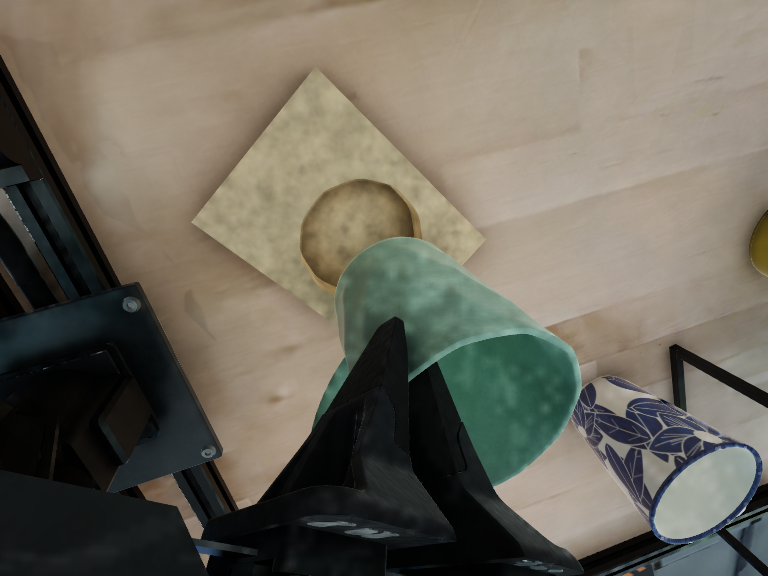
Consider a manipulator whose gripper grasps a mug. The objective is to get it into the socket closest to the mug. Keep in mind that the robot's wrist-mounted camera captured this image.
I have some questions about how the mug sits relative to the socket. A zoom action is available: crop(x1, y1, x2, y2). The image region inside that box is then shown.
crop(210, 60, 650, 500)
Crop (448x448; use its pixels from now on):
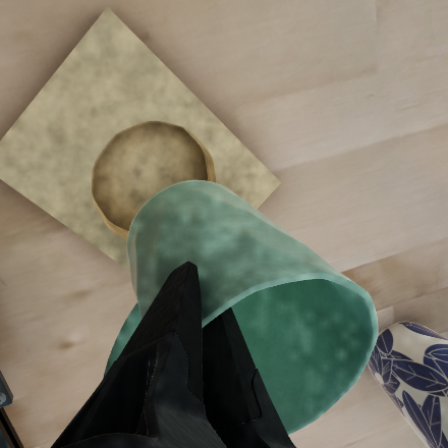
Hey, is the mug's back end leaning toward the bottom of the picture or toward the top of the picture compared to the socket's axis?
down
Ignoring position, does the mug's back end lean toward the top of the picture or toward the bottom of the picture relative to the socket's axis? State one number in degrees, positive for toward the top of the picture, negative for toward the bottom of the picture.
-9
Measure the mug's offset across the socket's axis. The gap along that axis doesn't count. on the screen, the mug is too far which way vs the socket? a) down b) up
a
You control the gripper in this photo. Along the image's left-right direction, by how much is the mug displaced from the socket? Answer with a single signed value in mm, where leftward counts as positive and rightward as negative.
-14.1 mm
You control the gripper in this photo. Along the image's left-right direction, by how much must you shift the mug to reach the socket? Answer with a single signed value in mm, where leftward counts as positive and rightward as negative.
+14.1 mm
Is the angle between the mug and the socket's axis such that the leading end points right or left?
left
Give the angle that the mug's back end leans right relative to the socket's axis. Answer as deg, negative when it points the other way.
4
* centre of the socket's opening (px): [155, 186]
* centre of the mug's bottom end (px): [187, 236]
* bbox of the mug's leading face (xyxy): [127, 179, 243, 286]
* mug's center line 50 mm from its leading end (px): [221, 289]
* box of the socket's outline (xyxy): [91, 120, 216, 245]
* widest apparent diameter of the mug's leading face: 122 px
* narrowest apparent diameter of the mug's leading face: 100 px
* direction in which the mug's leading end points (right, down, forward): [-0.29, -0.48, 0.83]
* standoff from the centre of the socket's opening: 19.8 mm
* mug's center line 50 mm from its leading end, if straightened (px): [214, 276]
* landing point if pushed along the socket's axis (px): [179, 225]
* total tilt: 10 degrees
